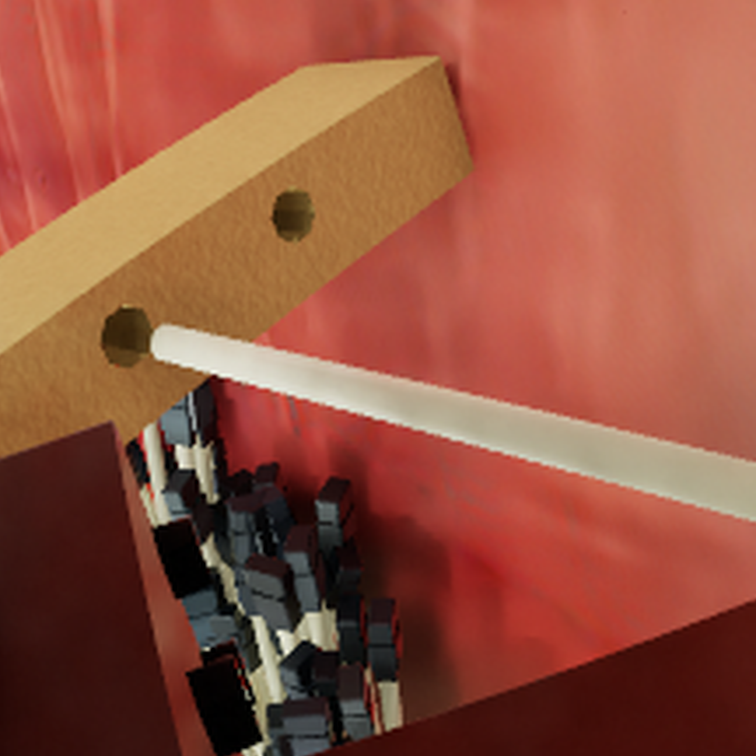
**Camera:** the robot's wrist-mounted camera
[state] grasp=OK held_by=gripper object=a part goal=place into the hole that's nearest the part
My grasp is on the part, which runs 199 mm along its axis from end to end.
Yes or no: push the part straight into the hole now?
No. Shift the part 1 mm further from the camera. Then slide it straight in.
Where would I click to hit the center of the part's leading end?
[165, 342]
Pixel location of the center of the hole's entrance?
[127, 336]
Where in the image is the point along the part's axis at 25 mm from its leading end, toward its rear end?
[284, 372]
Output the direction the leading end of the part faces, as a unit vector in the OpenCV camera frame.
[-0.75, -0.20, 0.63]
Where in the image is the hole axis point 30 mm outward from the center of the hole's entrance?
[256, 364]
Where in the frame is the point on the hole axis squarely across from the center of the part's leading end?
[174, 346]
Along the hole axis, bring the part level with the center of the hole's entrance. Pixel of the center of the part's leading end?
[119, 332]
